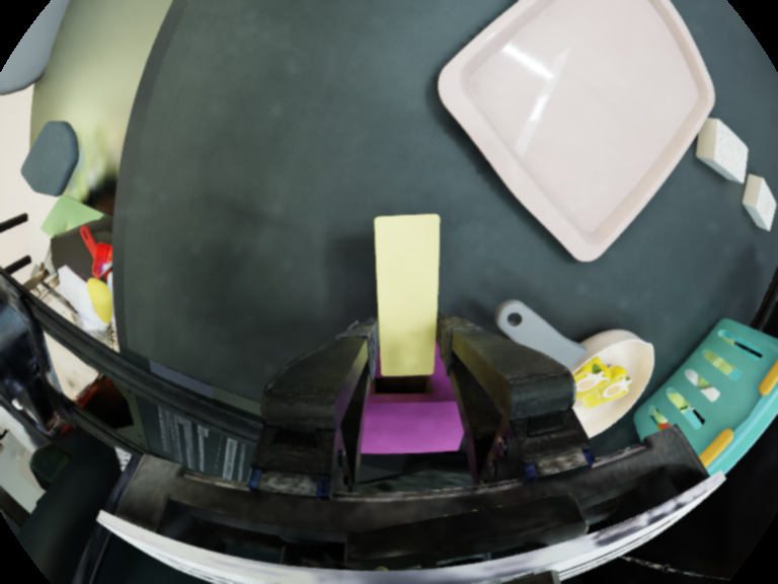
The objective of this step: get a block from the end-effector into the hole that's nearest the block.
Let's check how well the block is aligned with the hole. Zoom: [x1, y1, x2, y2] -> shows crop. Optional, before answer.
[280, 210, 540, 470]
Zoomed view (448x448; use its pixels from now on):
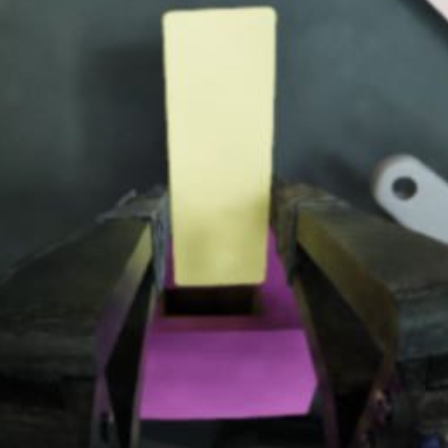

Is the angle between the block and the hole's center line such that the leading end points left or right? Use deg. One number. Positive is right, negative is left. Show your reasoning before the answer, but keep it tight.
Leading end at (219, 276)
50 mm back along its center line: (218, 112)
If it were straight, that would be at (230, 119)
The difference has a component of 12.4 px left
At about 4.0 px/mm, that's 12.4 / 4.0 = 3.1 mm
Its back end leans asin(3.1 / 50) = 4° that way, so its leading end points right
Answer: 4

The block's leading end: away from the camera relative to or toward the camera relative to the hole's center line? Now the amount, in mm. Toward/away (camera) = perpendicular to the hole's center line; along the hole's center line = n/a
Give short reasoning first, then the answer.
Leading end at (219, 276), hole at (210, 301)
Gap along the axis ≈ 8.7 mm
Pushed straight in, it lands at (217, 298)
Its miss has a component of 3.6 px away from the camera
Scale that way ≈ 2.21 px/mm
Offset = 3.6 / 2.21 = 1.6 mm
Answer: Away, 1.6 mm

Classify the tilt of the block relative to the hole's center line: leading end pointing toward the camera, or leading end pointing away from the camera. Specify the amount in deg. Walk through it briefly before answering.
If it were straight, the block would be seen about 50° from end-on
It's seen about 56° from end-on
Its back end leans 56 - 50 = 6° away from the camera, so its leading end points toward the camera
Answer: Toward, 6°
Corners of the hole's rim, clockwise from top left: (164, 288), (253, 287), (259, 315), (164, 316)
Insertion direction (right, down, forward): [-0.03, 0.90, 0.43]
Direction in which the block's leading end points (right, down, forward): [0.03, 0.94, 0.34]
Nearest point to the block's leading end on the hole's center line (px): (212, 280)
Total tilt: 6°
